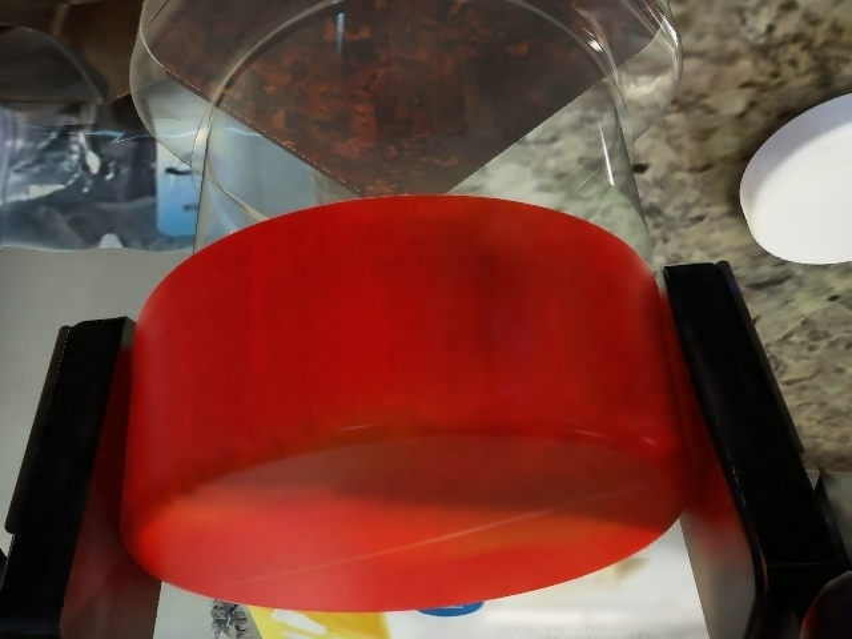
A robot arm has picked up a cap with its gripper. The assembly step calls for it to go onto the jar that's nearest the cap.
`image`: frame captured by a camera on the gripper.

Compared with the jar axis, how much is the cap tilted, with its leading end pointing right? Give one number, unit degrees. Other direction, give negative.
-1
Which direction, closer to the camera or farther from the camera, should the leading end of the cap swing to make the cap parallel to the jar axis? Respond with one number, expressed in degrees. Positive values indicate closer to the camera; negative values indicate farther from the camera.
-6
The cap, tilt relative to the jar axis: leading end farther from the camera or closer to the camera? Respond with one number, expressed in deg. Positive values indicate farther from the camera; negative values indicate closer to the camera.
-6
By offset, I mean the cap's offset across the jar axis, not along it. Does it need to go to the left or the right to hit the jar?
right
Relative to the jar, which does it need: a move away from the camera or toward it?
toward
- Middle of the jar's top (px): x=422, y=306
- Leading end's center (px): x=400, y=345
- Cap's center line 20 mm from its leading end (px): x=413, y=521
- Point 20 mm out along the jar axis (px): x=435, y=468
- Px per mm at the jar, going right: 9.1
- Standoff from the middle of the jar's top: 3.5 mm
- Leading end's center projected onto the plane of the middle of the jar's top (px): x=399, y=320
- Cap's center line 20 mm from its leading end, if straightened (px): x=410, y=513
